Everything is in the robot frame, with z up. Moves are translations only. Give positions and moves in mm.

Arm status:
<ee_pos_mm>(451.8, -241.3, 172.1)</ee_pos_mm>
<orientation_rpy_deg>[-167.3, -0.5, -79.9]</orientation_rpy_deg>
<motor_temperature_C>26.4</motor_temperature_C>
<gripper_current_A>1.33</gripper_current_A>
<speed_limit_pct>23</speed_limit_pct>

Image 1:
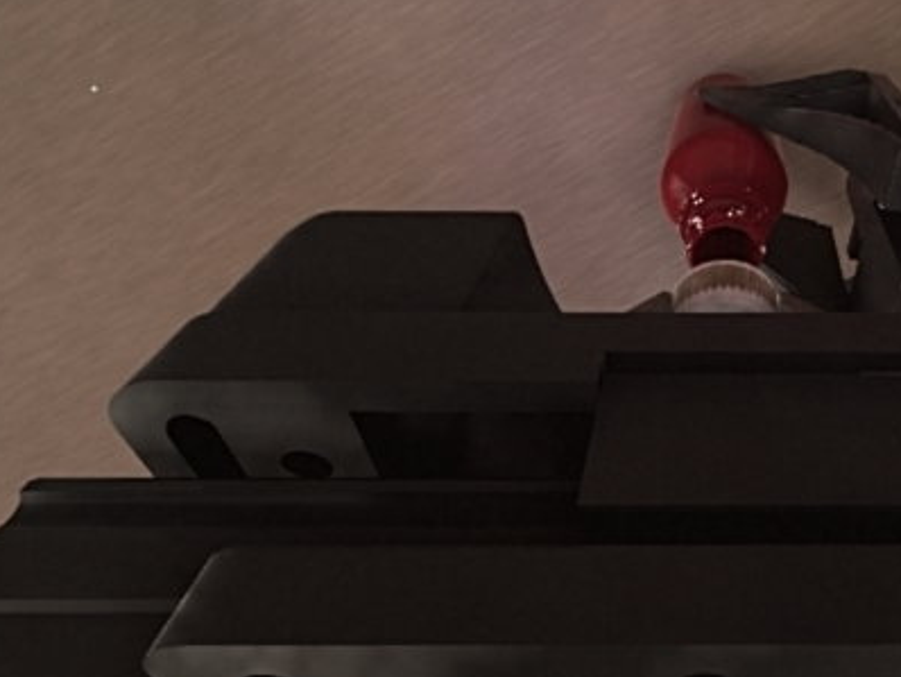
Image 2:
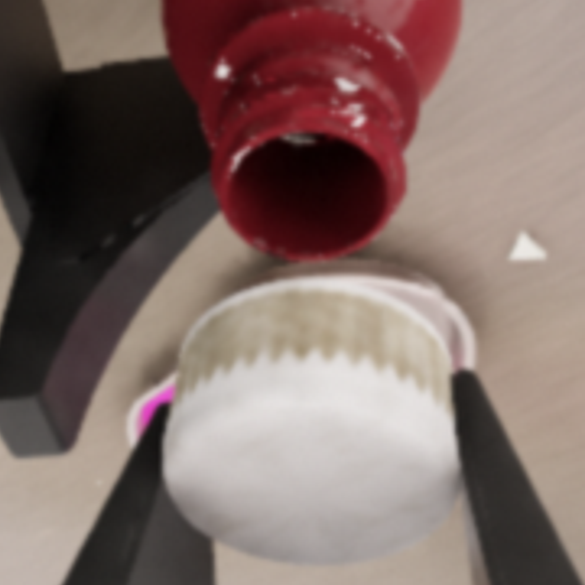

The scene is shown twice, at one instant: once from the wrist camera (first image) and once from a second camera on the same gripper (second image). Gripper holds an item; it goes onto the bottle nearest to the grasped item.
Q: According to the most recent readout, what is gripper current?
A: 1.33 A
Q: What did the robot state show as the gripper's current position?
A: (451.8, -241.3, 172.1)
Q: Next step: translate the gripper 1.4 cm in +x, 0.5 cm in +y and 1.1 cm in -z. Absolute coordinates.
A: (465.8, -236.3, 161.1)
